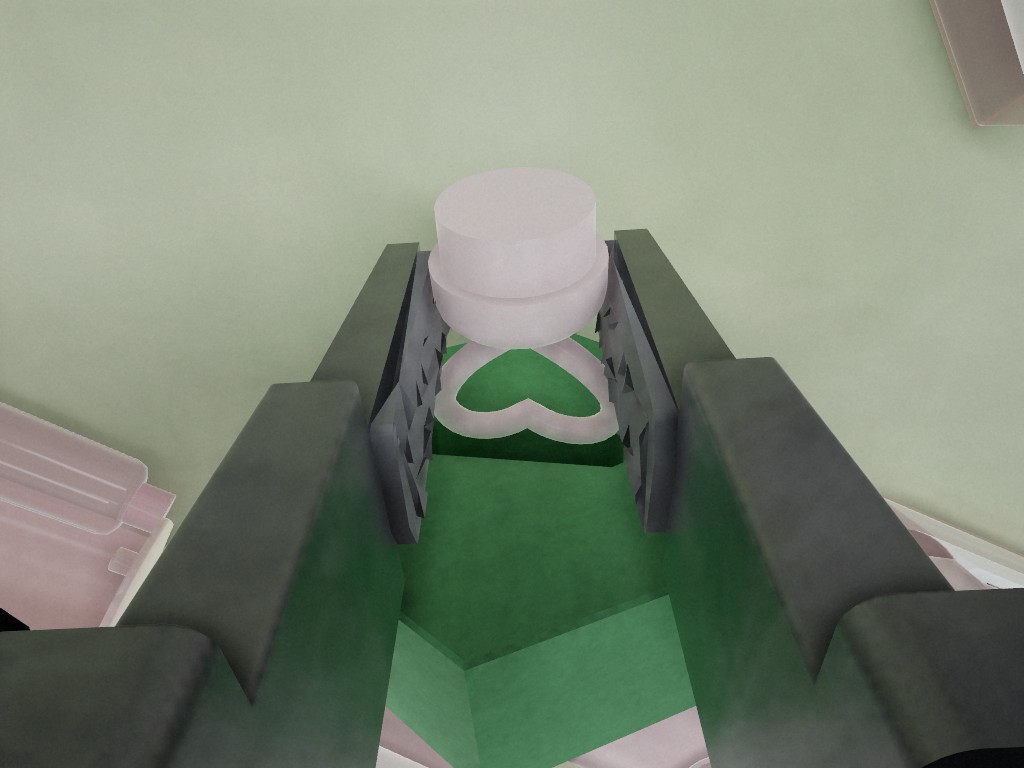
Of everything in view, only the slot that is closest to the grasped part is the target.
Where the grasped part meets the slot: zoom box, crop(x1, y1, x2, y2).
crop(330, 50, 740, 460)
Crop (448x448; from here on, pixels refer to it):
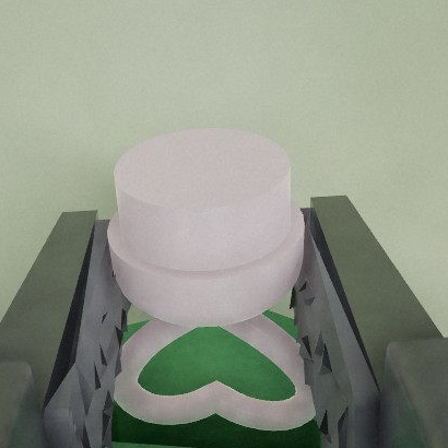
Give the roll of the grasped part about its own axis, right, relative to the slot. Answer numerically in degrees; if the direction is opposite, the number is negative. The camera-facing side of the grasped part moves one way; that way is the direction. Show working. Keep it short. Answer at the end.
Across its leading end, its midline runs from (135, 418) to (303, 427)
Matched to the slot, that would run from (135, 417) to (302, 429)
So it's rolled about 1° right
=> 1
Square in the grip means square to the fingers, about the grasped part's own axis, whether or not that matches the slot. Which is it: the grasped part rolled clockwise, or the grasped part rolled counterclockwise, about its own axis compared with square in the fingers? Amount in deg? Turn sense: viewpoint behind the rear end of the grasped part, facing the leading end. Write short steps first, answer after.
Across its leading end, its midline runs from (135, 418) to (303, 427)
Square in the fingers, that would run from (133, 427) to (302, 418)
So it's rolled about 9° clockwise
=> 9° clockwise
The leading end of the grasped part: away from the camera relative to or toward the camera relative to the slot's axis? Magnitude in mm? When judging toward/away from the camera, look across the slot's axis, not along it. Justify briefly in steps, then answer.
Leading end at (217, 423), slot at (205, 429)
Gap along the axis ≈ 0.6 mm
Pushed straight in, it lands at (217, 426)
Its miss has a component of 2.4 px away from the camera
Scale that way ≈ 4.54 px/mm
Offset = 2.4 / 4.54 = 0.5 mm
=> 0.5 mm away
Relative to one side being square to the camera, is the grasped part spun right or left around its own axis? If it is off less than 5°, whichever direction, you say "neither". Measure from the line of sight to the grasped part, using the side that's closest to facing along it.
left
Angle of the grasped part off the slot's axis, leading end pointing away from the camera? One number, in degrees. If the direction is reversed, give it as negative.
6
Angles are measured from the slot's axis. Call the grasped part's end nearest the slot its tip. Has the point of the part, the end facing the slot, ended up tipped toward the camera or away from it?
Away from it
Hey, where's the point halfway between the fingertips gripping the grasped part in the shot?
(207, 265)
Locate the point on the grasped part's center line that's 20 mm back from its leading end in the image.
(210, 311)
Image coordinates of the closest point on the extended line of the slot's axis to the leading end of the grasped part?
(205, 426)
